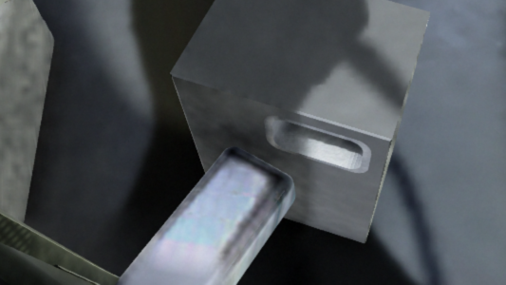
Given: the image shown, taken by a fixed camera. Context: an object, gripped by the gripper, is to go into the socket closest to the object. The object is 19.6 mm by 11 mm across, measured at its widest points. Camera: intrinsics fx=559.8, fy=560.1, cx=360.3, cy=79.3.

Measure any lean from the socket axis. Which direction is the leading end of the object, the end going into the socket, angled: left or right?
right

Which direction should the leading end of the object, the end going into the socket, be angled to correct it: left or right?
left

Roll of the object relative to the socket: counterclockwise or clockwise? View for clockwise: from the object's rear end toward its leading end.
Counterclockwise

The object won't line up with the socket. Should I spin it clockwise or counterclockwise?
Spin it 3° clockwise.
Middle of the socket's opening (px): (316, 145)
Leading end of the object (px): (265, 167)
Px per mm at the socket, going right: 4.0
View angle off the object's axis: 72 deg
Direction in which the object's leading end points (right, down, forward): [0.50, -0.70, 0.51]
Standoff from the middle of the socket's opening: 9.6 mm
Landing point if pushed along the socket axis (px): (280, 134)
